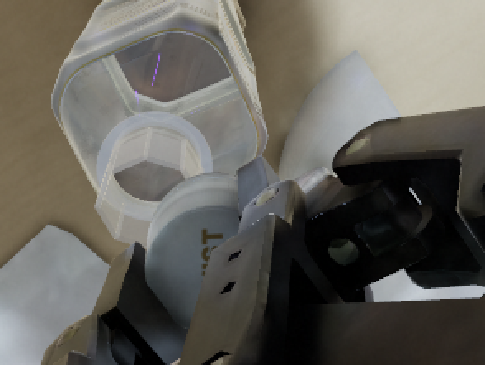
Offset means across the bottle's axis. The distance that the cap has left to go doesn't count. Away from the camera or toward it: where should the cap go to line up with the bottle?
Toward it
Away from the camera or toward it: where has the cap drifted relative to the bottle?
Away from it
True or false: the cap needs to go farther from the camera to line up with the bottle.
False
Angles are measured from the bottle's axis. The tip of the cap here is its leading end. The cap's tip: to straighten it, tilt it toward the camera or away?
Toward, by 11°.
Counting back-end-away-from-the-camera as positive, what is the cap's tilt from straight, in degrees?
-11 degrees
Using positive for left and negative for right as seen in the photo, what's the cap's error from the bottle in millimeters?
-15.9 mm
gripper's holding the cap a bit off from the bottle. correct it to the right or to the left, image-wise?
to the left
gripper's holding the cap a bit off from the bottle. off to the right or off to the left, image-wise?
to the right
